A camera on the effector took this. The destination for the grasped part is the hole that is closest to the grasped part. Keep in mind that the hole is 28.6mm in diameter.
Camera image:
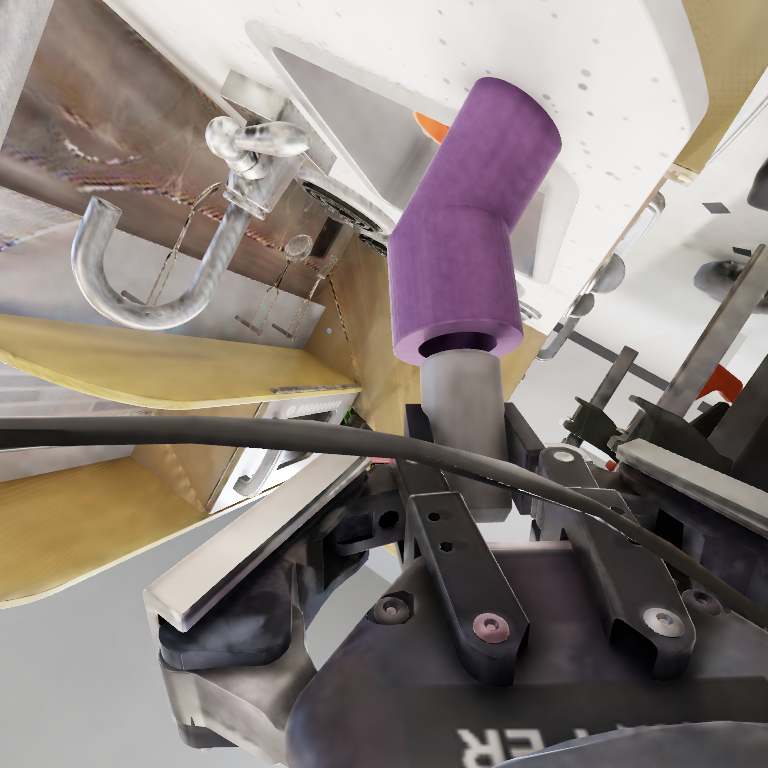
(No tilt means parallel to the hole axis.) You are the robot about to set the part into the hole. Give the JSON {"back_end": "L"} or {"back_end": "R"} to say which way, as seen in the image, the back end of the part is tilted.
{"back_end": "L"}

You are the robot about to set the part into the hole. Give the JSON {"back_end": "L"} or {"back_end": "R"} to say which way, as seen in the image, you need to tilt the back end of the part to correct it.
{"back_end": "R"}

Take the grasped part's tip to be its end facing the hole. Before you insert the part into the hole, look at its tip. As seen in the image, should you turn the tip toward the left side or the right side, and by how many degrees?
The left side, 2 degrees

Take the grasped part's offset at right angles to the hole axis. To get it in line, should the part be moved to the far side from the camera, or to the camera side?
To the far side from the camera, 5.2 mm.

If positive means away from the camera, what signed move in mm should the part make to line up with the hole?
+5.2 mm
